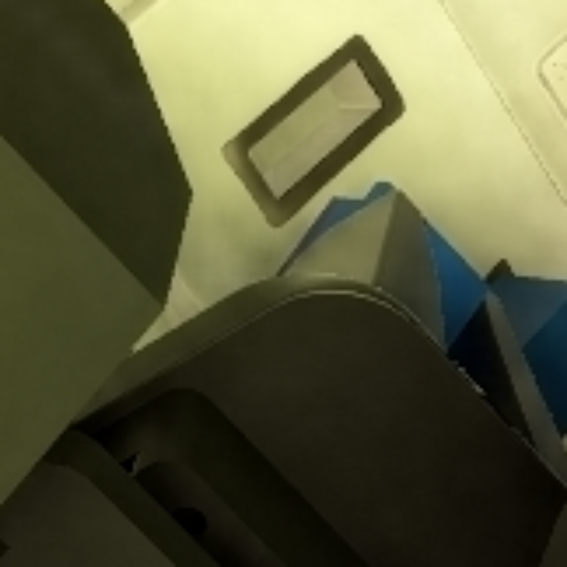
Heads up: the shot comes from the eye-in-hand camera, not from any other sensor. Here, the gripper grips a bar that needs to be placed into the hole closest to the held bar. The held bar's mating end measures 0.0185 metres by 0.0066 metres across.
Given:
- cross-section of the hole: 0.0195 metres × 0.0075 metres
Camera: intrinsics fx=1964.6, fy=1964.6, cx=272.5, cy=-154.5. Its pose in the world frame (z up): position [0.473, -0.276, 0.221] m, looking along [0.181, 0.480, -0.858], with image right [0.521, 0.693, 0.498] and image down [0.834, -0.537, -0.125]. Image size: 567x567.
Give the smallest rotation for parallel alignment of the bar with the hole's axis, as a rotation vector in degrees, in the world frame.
[0, 0, 0]
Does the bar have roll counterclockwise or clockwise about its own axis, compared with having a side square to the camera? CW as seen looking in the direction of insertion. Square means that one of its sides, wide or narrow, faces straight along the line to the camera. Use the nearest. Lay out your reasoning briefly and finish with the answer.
Across its leading end, its midline runs from [257, 345] to [351, 215]
Square to the camera, that would run from [295, 364] to [315, 196]
So it's rolled about 33° clockwise
=> clockwise
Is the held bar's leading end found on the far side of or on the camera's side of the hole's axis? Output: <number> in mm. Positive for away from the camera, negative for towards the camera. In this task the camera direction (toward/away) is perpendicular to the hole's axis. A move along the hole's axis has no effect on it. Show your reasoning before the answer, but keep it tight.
Leading end at [305, 279], hole at [317, 128]
Gap along the axis ≈ 13.0 mm
Pushed straight in, it lands at [248, 272]
Its miss has a component of 60.8 px towards the camera
Scale that way ≈ 7.23 px/mm
Offset = 60.8 / 7.23 = 8.4 mm
=> -8.4
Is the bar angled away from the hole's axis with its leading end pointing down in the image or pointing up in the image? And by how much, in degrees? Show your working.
Leading end at [305, 279]
10 mm back along its center line: [353, 285]
If it were straight, that would be at [352, 285]
The difference has a component of 0.2 px down in the image
At about 9.5 px/mm, that's 0.2 / 9.5 = 0.0 mm
Its rear end leans asin(0.0 / 10) = 0° that way
=> 0 degrees
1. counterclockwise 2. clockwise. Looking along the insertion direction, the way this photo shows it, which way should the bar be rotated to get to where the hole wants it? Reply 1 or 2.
2
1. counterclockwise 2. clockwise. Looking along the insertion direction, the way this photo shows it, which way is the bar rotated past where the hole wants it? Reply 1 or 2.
1
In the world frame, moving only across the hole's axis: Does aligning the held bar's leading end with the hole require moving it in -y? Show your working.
Move down in the image ≈ -17.4 mm, along [0.76, -0.65, 0.00]
Move away from the camera ≈ 8.4 mm, along [0.65, 0.76, 0.00]
y: -17.4 × -0.65 + 8.4 × 0.76 = 17.7 mm
=> no
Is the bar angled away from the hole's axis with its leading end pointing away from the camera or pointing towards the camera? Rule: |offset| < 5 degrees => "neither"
neither
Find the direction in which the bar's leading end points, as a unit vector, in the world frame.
[0.00, 0.00, -1.00]
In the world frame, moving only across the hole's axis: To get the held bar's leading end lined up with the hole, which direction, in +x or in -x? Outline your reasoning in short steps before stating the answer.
Move down in the image ≈ -17.4 mm, along [0.76, -0.65, 0.00]
Move away from the camera ≈ 8.4 mm, along [0.65, 0.76, 0.00]
x: -17.4 × 0.76 + 8.4 × 0.65 = -7.8 mm
=> -x
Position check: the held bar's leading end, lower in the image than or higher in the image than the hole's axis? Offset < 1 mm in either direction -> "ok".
lower
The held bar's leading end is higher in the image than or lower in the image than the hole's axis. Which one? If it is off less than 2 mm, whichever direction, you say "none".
lower
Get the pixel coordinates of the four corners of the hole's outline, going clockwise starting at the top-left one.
[245, 152], [355, 56], [386, 105], [278, 202]
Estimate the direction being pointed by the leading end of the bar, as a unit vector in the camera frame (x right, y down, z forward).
[-0.50, 0.12, 0.86]
